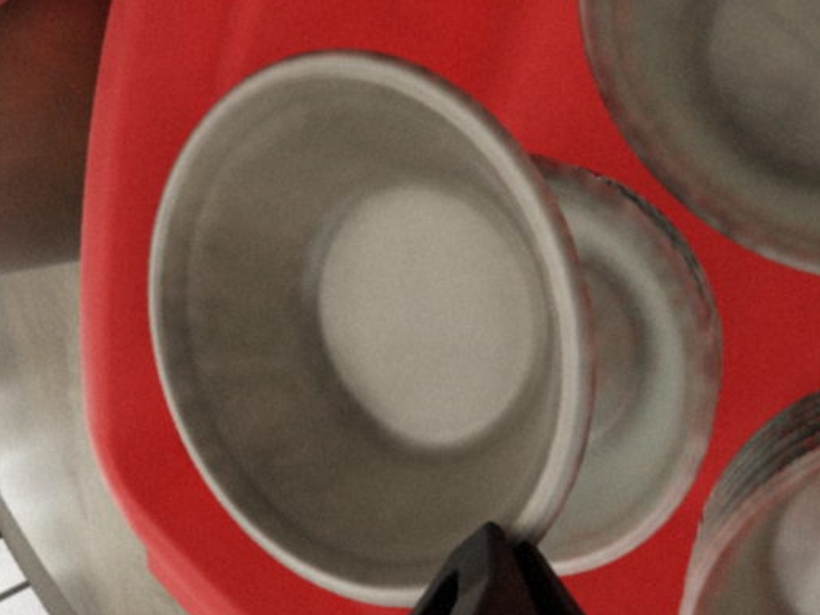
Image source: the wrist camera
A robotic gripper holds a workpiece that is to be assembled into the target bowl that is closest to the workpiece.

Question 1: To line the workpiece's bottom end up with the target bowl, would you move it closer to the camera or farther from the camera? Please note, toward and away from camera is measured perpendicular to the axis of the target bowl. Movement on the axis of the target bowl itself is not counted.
Closer

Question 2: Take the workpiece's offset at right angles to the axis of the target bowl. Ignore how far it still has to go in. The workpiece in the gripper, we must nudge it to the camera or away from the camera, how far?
To the camera, 10.3 mm.

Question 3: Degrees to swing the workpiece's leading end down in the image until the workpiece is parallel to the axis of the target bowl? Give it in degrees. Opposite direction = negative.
-1

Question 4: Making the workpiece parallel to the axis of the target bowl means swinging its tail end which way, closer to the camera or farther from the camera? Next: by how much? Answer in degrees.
0 degrees
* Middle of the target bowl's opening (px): (482, 382)
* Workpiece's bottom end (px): (416, 315)
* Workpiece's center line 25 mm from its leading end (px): (369, 328)
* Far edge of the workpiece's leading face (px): (330, 359)
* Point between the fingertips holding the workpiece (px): (489, 541)
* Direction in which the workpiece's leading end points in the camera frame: [0.57, -0.28, 0.78]
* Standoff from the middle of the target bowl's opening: 4.1 mm
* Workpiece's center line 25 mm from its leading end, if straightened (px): (369, 329)
